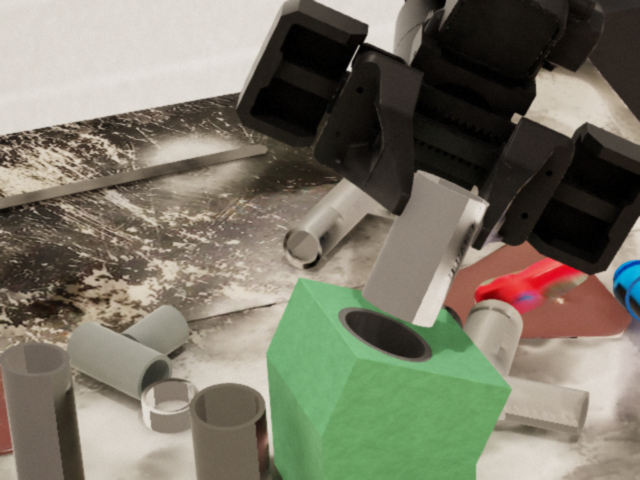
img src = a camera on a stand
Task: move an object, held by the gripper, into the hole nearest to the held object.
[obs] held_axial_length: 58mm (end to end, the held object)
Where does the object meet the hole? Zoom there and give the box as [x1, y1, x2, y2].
[290, 170, 590, 470]
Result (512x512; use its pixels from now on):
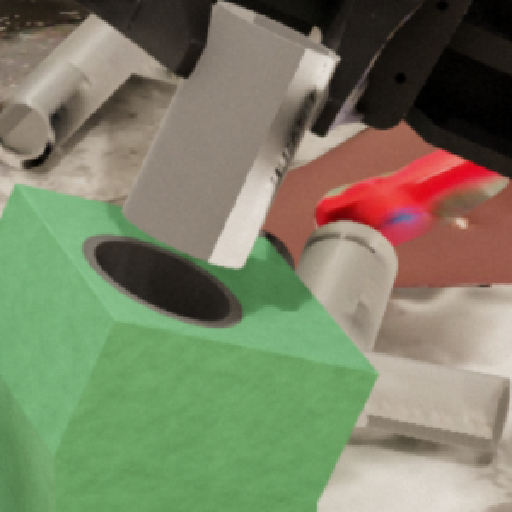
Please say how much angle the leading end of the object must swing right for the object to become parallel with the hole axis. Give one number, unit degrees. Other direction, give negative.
0
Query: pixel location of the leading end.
(182, 239)
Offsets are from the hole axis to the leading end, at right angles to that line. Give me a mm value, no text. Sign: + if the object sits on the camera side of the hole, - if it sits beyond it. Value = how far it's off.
11.1
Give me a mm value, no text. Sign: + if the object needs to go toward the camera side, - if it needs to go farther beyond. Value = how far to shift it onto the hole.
-11.1
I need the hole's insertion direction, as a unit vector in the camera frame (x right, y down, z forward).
[-0.38, 0.87, 0.32]
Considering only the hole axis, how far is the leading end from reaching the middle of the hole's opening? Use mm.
16.0 mm
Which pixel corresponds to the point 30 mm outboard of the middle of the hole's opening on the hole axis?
(209, 178)
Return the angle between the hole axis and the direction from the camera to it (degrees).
70 degrees
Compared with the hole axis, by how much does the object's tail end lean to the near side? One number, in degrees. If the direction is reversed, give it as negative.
-10
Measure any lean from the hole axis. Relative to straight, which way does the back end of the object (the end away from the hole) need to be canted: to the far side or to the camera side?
Camera side
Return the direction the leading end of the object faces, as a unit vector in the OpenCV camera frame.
[-0.41, 0.90, 0.15]
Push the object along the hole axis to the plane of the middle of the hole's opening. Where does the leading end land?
(157, 294)
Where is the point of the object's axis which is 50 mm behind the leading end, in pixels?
(266, 58)
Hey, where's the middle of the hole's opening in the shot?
(163, 280)
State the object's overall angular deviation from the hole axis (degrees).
10 degrees
